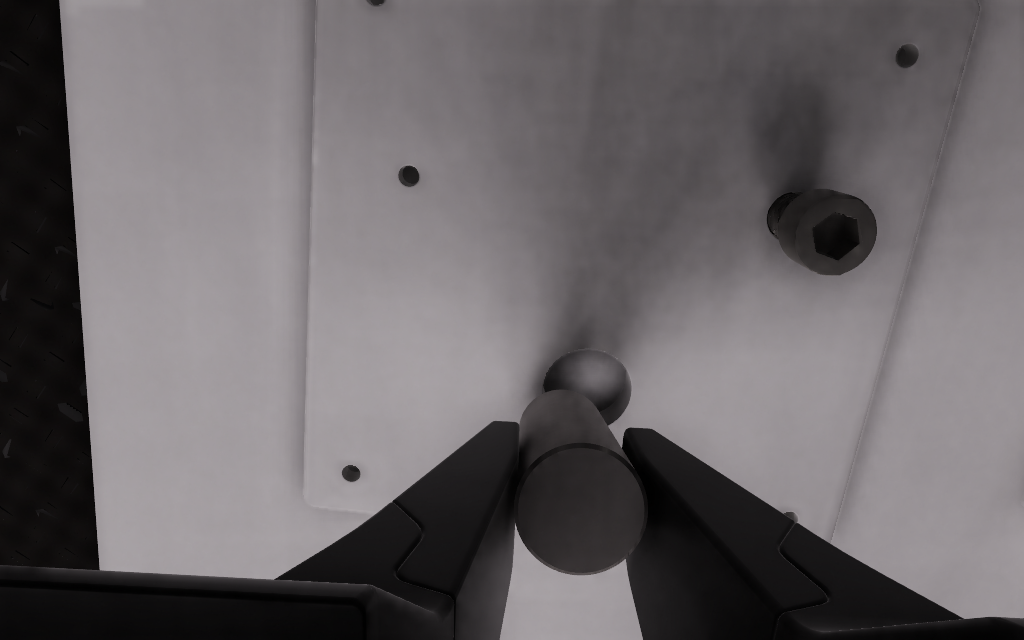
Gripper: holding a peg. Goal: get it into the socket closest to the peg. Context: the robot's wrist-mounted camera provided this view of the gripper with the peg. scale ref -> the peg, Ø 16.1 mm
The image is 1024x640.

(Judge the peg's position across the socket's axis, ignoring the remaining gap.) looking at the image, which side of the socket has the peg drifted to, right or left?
left

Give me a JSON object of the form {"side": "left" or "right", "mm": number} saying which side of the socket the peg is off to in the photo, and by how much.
{"side": "left", "mm": 6.2}

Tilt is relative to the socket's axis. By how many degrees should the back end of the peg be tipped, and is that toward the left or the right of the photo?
2°, toward the left.

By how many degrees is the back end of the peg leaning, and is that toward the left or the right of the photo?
2°, toward the right.

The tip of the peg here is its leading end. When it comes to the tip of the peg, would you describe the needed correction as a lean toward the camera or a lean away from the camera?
Toward

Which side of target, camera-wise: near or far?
Far.

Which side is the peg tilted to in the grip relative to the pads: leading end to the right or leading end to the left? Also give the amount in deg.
1 deg right

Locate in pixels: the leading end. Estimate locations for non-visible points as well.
(561, 431)

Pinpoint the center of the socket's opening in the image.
(586, 390)

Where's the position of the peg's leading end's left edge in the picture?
(519, 438)

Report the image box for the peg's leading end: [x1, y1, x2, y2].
[518, 389, 603, 473]

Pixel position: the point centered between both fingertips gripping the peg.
(558, 457)

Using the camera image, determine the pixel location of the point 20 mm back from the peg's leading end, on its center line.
(567, 455)

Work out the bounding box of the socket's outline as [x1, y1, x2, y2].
[543, 349, 631, 430]

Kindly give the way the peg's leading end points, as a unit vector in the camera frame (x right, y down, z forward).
[0.02, -0.03, 1.00]

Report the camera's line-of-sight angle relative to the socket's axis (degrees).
23

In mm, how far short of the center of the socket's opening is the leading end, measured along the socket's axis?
6.7 mm

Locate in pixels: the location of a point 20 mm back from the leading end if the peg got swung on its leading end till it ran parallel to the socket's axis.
(567, 486)

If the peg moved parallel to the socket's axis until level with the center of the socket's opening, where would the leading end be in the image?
(559, 416)
